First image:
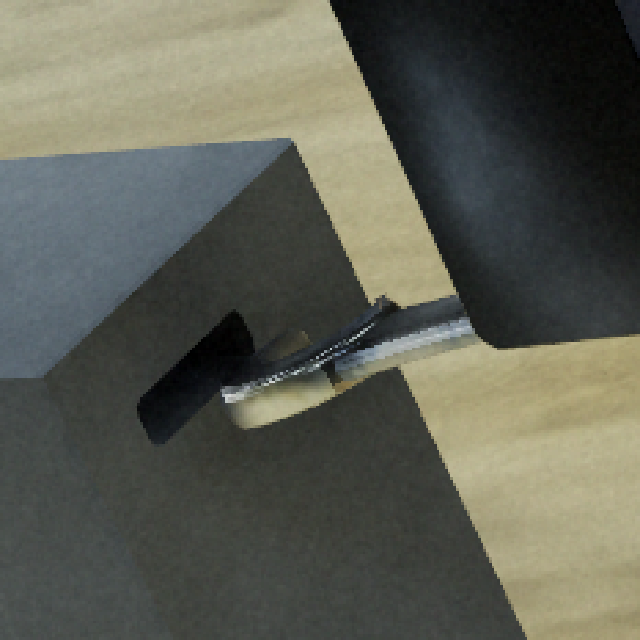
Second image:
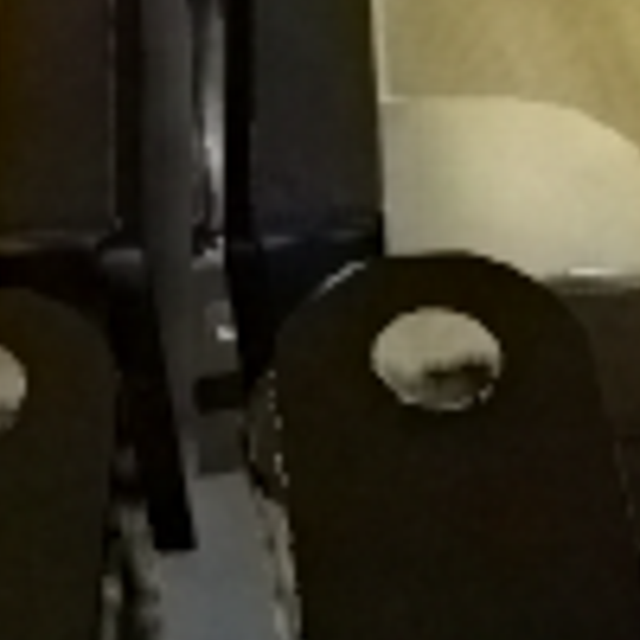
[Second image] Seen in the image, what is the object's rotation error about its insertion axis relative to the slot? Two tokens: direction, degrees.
clockwise 3
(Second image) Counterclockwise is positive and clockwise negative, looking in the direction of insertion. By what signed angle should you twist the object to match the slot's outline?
+3°
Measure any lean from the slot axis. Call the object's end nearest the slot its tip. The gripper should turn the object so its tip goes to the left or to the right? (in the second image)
So the tip goes to the right.
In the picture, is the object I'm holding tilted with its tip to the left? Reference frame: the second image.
Yes
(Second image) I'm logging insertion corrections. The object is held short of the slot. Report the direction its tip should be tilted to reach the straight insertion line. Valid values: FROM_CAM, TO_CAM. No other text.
TO_CAM
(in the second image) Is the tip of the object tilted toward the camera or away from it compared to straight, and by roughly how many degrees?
Away from the camera, 11°
